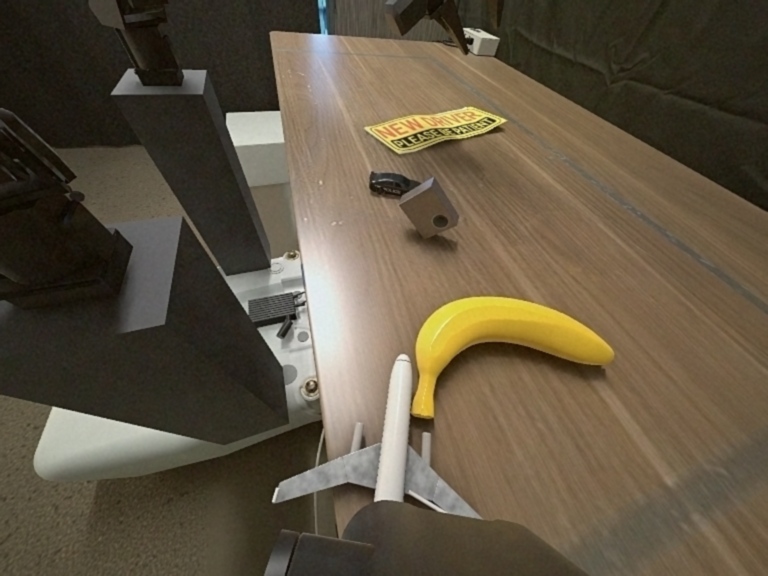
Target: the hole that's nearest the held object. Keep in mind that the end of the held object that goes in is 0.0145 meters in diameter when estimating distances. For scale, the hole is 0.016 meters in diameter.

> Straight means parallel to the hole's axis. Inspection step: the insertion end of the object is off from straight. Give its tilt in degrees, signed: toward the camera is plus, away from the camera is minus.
4°

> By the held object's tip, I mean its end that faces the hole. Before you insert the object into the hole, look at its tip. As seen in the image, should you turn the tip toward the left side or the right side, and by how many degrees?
The right side, 10 degrees

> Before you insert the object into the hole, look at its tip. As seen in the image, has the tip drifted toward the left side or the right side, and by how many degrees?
The left side, 10 degrees

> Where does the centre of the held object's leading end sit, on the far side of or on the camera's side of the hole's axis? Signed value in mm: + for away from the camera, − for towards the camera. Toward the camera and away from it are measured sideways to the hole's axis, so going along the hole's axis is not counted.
7.3

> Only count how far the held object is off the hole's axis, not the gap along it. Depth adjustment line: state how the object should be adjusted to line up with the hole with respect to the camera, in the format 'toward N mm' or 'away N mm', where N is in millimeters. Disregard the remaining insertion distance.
toward 7.3 mm
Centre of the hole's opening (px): (440, 221)
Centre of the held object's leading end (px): (403, 354)
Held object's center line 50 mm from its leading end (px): (396, 432)
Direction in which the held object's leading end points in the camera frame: [0.14, -0.82, 0.55]
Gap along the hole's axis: 151.1 mm
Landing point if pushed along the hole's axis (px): (439, 227)
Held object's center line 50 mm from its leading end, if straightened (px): (383, 428)
